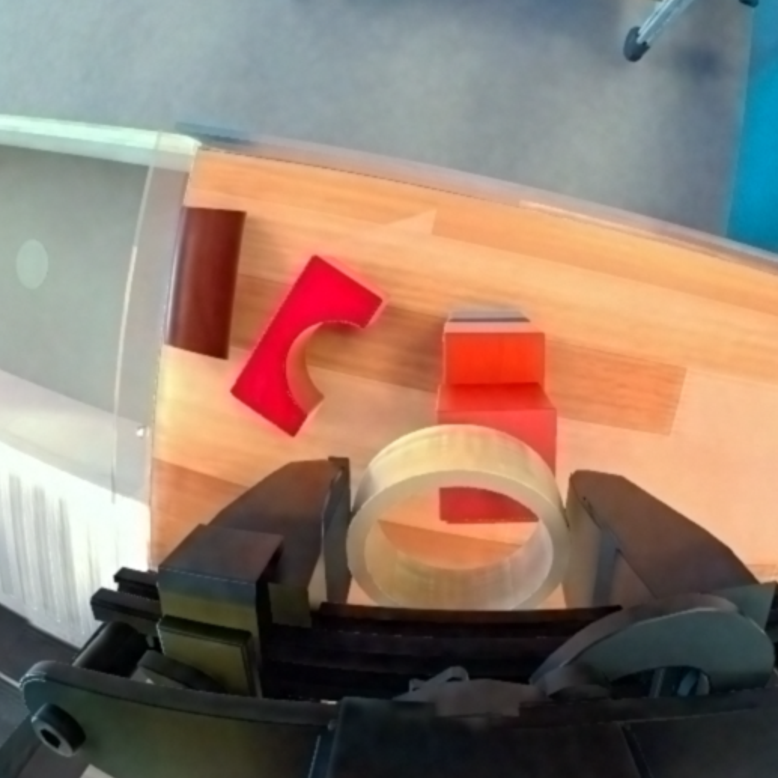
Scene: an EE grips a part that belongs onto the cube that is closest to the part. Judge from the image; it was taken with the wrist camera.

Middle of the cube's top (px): (497, 468)
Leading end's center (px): (458, 510)
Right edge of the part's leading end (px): (559, 498)
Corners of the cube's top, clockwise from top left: (435, 411), (558, 408), (555, 518), (439, 523)
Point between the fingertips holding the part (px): (457, 522)
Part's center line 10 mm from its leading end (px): (458, 543)
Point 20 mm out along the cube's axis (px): (505, 500)
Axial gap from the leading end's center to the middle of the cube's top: 24.8 mm
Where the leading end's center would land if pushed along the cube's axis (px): (456, 468)
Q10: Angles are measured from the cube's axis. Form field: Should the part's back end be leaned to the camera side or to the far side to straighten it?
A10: The back end should be leaned 14° to the camera side.
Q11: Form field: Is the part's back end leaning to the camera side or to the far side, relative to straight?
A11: The back end leans 14° to the far side.
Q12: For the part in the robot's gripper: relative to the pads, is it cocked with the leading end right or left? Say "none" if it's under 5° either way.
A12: none
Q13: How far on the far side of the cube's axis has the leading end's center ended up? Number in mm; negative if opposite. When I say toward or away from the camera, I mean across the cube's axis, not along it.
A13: -1.2
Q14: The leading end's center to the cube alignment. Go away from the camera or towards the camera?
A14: Away
